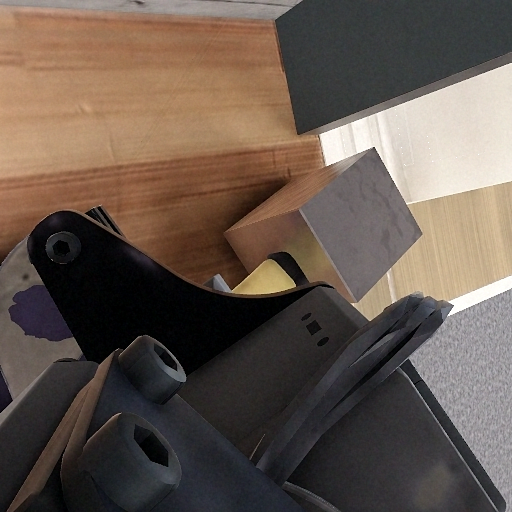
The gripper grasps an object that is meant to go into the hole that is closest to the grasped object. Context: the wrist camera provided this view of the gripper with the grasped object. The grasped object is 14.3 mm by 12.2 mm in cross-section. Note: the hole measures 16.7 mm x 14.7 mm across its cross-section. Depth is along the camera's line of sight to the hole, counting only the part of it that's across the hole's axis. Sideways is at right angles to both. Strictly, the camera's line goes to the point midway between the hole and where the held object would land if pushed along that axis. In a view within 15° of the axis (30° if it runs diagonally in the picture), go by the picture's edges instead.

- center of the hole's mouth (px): (289, 272)
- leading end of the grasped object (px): (280, 275)
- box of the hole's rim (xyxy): [267, 251, 310, 292]
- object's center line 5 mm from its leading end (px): (270, 284)
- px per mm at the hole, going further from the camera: 1.5
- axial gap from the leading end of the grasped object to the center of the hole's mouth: 3.8 mm
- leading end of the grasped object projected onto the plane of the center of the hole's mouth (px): (287, 268)

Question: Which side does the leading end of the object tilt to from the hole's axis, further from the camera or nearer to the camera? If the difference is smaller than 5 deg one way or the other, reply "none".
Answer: none

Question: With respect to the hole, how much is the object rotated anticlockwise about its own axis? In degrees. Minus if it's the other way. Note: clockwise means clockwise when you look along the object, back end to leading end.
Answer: 20

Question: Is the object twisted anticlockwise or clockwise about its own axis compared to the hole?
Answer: anticlockwise

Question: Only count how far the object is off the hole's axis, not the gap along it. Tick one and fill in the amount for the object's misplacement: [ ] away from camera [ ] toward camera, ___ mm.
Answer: Toward camera, 1.1 mm

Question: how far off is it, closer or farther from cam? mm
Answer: closer, 1.1 mm
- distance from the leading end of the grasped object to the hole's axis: 1.7 mm
